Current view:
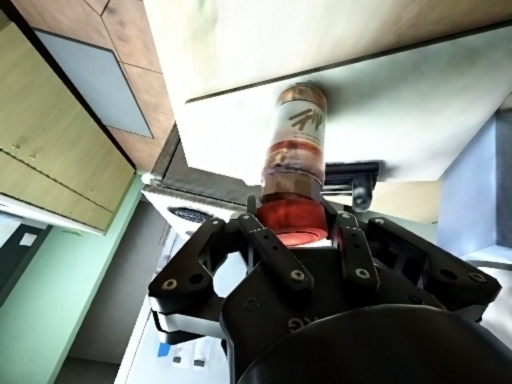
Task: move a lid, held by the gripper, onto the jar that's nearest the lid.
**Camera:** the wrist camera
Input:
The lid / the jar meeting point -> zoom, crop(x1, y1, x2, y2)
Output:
crop(230, 140, 360, 270)
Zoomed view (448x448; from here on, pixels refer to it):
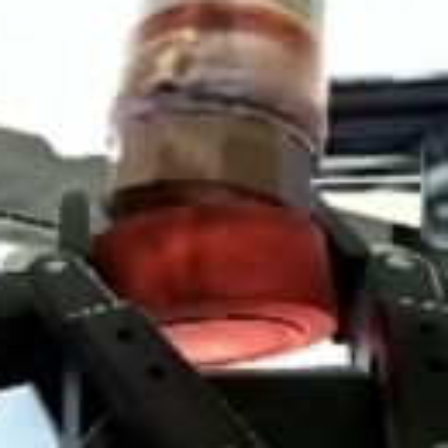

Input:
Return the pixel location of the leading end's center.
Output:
(199, 255)

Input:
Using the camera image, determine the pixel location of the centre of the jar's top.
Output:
(202, 226)

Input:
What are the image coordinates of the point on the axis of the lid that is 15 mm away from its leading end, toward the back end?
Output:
(207, 319)

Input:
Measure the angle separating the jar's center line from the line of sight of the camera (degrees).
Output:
67

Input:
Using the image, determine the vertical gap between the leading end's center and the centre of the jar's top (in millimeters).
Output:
6.9

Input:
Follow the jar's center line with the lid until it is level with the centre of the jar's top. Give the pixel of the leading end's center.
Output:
(202, 228)

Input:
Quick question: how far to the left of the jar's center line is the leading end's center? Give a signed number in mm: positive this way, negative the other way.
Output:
0.0

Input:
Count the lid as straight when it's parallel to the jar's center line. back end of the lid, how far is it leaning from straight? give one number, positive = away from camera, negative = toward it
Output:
-2°

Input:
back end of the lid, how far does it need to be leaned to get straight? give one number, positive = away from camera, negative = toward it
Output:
+2°

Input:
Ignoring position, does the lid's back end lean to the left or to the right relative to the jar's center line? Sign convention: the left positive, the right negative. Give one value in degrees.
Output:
-12
